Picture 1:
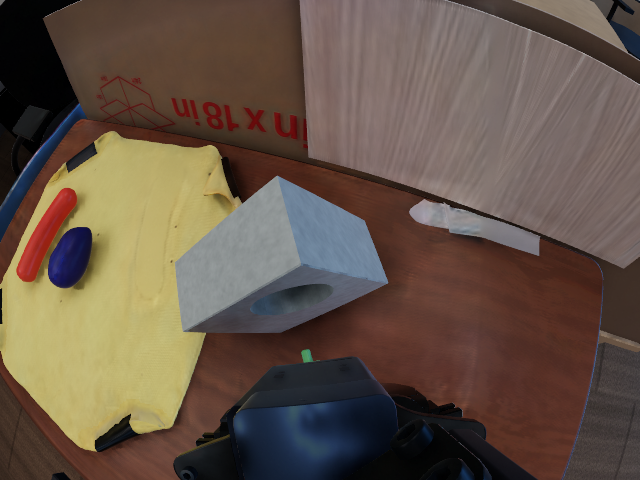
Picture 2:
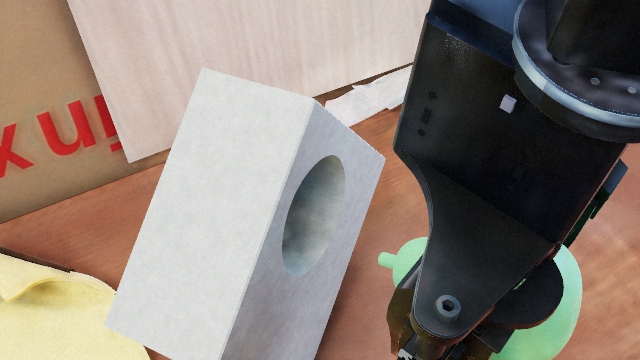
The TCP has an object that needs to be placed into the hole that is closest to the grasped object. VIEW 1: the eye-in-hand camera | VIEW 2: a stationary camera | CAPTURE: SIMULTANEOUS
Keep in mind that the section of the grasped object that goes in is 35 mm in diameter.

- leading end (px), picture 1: [305, 350]
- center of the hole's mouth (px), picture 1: [292, 301]
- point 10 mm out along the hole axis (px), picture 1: [297, 321]
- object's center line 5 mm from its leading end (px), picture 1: [307, 359]
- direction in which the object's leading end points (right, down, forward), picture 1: [-0.27, -0.81, 0.52]
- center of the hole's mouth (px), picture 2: [315, 216]
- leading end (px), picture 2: [379, 258]
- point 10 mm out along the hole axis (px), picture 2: [343, 225]
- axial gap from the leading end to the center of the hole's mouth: 22.8 mm
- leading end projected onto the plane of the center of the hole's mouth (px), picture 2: [317, 235]
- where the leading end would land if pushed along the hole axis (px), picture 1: [293, 306]

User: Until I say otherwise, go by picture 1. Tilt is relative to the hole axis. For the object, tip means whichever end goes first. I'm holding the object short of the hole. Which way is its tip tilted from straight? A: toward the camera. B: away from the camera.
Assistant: B

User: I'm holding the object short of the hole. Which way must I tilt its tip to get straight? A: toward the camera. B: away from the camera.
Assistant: A

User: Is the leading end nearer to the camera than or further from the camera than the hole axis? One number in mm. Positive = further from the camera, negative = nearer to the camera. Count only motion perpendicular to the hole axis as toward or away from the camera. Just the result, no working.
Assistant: 8.6

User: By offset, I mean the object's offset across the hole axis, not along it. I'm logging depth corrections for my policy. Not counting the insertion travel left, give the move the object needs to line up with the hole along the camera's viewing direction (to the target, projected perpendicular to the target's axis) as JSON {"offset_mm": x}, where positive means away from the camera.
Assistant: {"offset_mm": -8.6}

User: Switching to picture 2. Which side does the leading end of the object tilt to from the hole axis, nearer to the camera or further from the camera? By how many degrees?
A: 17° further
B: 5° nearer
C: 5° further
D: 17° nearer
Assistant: C

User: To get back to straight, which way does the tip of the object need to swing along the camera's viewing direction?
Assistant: Toward the camera
